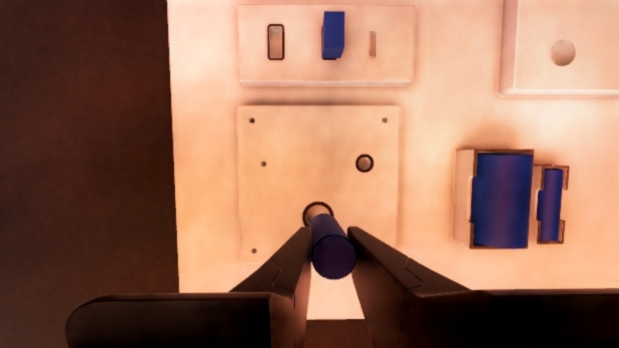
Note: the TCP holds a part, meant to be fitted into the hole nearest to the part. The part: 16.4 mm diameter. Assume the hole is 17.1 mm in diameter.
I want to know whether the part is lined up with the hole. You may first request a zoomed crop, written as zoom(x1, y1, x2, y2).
zoom(260, 180, 380, 300)
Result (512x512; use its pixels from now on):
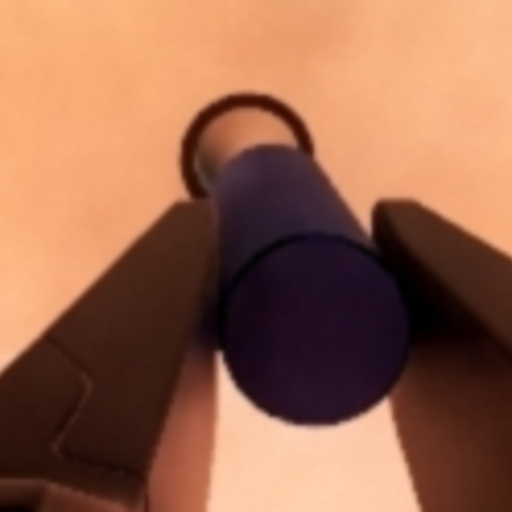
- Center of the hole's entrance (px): (247, 159)
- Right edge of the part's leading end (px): (334, 205)
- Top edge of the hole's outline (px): (247, 107)
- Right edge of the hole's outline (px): (300, 159)
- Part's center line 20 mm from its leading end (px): (285, 244)
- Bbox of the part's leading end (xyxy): [208, 142, 334, 268]
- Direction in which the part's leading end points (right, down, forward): [-0.02, 0.00, 1.00]
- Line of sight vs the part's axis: 13°
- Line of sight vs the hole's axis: 14°

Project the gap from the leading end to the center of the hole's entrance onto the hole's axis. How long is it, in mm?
Unclear from nearly end-on: about 32 to 51 mm. A side view would settle it.
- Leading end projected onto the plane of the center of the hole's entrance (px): (257, 143)

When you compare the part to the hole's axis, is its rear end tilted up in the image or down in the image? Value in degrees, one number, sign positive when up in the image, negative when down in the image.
4

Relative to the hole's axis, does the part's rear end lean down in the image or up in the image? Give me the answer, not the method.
Up

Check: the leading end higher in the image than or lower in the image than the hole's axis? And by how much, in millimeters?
2.7 mm higher

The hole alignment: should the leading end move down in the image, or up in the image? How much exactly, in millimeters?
2.7 mm down
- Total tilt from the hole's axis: 4°
